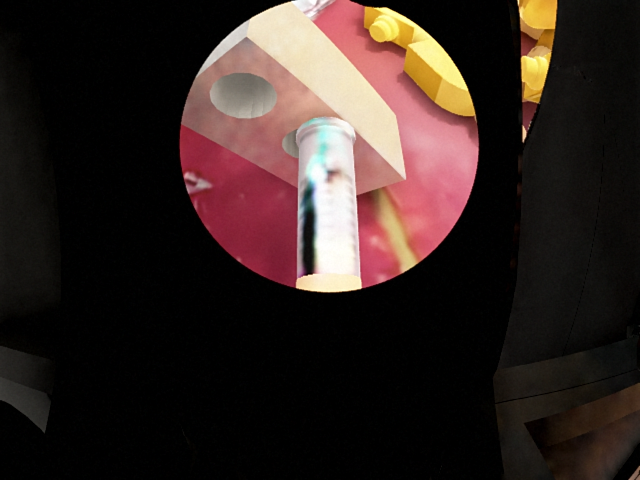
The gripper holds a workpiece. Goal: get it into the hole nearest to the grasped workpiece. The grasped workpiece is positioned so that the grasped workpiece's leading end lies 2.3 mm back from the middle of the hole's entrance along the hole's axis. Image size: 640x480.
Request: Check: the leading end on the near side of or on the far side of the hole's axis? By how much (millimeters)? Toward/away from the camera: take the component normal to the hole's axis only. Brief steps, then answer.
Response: Leading end at (325, 134), hole at (310, 144)
Gap along the axis ≈ 2.3 mm
Pushed straight in, it lands at (325, 129)
Its miss has a component of 14.8 px to the near side
Scale that way ≈ 1.45 px/mm
Offset = 14.8 / 1.45 = 10.2 mm
Answer: Near side, 10.2 mm
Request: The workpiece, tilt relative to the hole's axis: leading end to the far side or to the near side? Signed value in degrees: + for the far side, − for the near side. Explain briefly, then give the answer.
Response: If it were straight, the workpiece would be seen about 52° from end-on
It's seen about 52° from end-on
Its back end leans 52 - 52 = 0°
Answer: 0
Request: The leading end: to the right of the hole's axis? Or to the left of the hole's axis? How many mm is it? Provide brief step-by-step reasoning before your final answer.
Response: Leading end at (325, 134), hole at (310, 144)
Gap along the axis ≈ 2.3 mm
Pushed straight in, it lands at (325, 129)
Its miss has a component of 15.2 px right
Scale that way ≈ 2.44 px/mm
Offset = 15.2 / 2.44 = 6.2 mm
Answer: Right, 6.2 mm
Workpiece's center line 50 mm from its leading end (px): (328, 256)
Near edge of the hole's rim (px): (309, 126)
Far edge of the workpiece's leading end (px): (325, 150)
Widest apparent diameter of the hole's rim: 57 px
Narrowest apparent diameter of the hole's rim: 33 px
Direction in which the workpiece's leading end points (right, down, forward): [-0.01, -0.94, 0.33]
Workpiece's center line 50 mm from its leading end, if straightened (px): (328, 256)
